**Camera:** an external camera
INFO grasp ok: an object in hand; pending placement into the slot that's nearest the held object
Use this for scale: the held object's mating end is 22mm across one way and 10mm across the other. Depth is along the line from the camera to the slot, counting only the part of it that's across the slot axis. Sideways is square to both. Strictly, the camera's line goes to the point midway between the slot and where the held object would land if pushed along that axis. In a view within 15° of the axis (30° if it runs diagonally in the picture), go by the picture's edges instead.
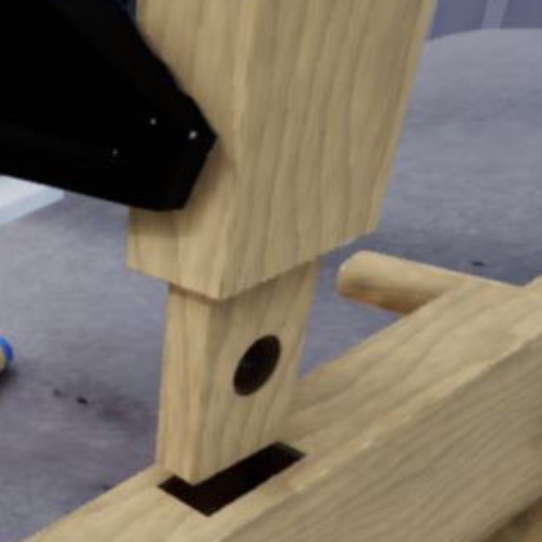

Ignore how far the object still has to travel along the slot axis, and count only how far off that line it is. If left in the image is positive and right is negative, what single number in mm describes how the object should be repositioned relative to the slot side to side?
-2 mm
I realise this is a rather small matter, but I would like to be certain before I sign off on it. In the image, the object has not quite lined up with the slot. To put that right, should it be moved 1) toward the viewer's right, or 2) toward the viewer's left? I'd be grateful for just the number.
1
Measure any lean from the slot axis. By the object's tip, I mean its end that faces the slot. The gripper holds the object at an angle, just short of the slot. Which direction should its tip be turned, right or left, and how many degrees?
Right, 2 degrees
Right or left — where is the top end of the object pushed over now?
It is pushed over to the right.
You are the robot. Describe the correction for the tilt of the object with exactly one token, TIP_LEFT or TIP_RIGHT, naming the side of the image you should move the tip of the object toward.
TIP_RIGHT
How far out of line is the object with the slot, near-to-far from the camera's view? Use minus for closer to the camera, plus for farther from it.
+2 mm
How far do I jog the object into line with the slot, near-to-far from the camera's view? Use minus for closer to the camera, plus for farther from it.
-2 mm
